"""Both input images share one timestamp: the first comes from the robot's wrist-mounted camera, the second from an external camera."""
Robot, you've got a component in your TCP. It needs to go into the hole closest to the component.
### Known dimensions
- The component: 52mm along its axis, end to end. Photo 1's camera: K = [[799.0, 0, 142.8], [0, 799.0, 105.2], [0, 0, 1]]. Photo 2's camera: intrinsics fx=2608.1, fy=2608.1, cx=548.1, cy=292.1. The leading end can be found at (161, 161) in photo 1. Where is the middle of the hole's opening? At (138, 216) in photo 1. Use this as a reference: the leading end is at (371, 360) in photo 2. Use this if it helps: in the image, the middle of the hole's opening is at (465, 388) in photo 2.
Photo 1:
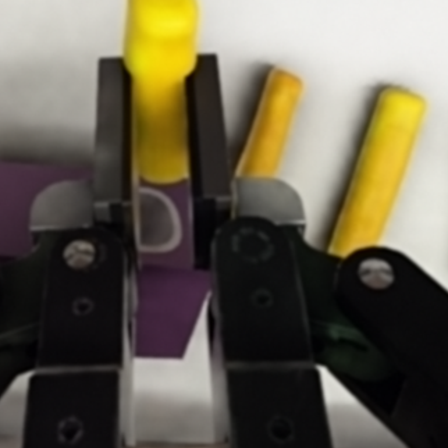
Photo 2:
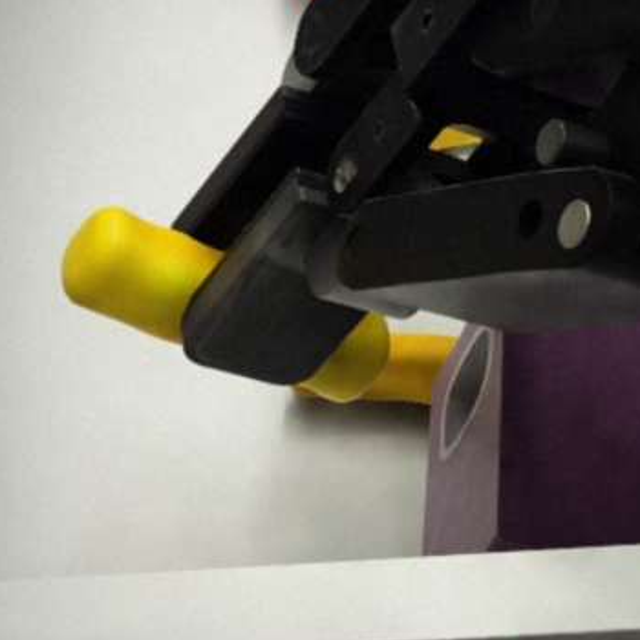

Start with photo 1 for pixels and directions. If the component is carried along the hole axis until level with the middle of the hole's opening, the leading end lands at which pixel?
(147, 208)
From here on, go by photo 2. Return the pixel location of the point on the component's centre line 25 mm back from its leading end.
(237, 309)
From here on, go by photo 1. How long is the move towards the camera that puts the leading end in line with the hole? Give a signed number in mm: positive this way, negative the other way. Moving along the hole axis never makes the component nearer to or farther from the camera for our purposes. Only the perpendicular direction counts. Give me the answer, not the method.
3.6
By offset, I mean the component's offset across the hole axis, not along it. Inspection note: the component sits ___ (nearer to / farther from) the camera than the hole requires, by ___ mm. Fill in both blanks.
Farther from, 3.6 mm
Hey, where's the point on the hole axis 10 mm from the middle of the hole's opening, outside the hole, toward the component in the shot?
(147, 185)
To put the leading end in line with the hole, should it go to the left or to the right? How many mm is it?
1.6 mm left
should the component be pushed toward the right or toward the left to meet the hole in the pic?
toward the left
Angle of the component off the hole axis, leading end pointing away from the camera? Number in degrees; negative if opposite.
18
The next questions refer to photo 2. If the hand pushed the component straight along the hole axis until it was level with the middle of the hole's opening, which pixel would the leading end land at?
(458, 390)
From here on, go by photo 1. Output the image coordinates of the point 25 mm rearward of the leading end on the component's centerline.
(161, 91)
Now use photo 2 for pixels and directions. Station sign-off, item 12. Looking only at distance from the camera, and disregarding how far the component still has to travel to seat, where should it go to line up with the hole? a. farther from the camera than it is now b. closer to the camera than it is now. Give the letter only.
b
